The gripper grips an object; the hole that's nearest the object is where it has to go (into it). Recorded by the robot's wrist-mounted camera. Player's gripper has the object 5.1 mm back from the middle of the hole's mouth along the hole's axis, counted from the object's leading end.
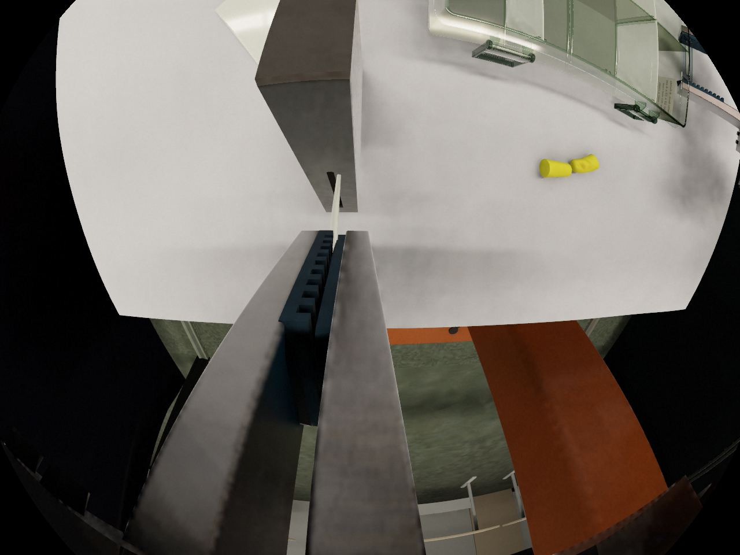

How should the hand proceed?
Swing the object's rear end 8.7° away from the viewer, pivoting on its leading end. Twist it 8.8° anticlockwise, as seen from its rear end. Shift the object 1 mm to the right and 4 mm away from the viewer. Then guide it straight in.
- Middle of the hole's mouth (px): [336, 193]
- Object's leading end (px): [334, 203]
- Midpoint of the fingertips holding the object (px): [334, 272]
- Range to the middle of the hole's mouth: 9.8 cm
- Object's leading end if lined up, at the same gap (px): [335, 207]
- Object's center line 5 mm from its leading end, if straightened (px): [333, 218]
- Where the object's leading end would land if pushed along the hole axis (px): [334, 189]
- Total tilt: 8.8°
